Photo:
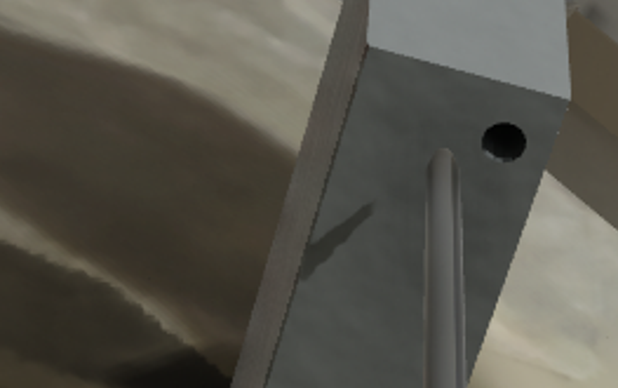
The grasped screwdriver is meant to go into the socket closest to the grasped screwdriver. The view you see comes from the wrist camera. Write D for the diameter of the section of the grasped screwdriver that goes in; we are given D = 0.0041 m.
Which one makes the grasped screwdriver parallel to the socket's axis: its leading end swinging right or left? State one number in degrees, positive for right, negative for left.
1
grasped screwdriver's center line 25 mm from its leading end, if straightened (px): (440, 262)
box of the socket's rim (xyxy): [481, 122, 526, 162]
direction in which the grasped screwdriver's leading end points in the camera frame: [-0.01, -0.49, 0.87]
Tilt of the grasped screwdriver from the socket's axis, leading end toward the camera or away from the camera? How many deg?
away, 7°
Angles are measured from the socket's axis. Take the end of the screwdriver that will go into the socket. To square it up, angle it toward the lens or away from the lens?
Toward the lens
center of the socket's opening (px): (503, 142)
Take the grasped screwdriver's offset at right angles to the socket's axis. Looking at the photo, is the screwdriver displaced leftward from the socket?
Yes
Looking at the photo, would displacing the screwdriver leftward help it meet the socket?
No
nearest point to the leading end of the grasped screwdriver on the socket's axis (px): (504, 155)
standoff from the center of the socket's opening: 3.1 mm
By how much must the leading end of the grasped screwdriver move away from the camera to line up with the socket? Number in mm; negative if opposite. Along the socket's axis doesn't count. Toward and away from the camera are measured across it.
0.5
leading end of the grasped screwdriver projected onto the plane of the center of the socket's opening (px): (442, 139)
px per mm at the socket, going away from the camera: 7.4
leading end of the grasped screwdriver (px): (442, 151)
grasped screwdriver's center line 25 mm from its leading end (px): (443, 236)
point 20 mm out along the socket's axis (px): (505, 228)
